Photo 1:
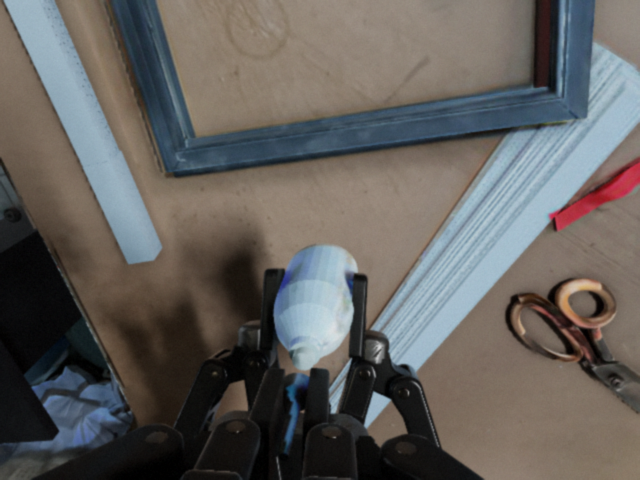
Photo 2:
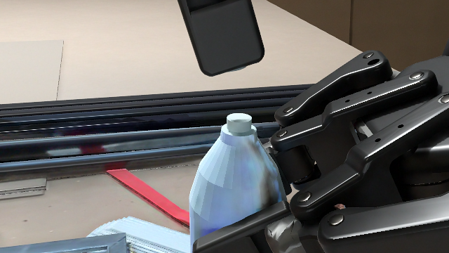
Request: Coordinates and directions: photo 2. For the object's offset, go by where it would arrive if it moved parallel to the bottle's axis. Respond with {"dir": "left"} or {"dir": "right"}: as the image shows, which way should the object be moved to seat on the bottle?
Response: {"dir": "right"}
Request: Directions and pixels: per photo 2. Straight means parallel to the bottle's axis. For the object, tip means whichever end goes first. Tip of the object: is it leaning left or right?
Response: Right.
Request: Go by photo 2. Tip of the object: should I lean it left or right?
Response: Left.
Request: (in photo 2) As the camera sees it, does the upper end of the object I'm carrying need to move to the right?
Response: Yes
